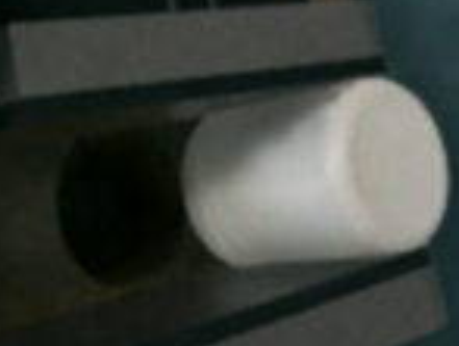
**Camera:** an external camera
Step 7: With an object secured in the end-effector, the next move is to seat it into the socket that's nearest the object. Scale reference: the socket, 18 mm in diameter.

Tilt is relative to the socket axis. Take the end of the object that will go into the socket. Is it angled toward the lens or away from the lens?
Away from the lens
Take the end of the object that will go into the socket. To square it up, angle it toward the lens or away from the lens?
Toward the lens
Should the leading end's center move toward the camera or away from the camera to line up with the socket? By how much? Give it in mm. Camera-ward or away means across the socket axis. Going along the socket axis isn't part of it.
3 mm toward
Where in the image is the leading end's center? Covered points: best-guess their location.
(245, 184)
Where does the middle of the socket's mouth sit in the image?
(123, 203)
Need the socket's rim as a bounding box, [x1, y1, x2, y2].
[56, 121, 184, 289]
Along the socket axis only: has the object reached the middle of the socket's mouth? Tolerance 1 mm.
no
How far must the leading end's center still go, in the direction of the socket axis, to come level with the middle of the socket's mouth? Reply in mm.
15 mm
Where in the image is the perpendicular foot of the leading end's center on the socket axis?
(221, 193)
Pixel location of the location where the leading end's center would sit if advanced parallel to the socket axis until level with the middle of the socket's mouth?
(147, 195)
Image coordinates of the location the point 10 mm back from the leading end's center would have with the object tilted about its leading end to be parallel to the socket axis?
(326, 176)
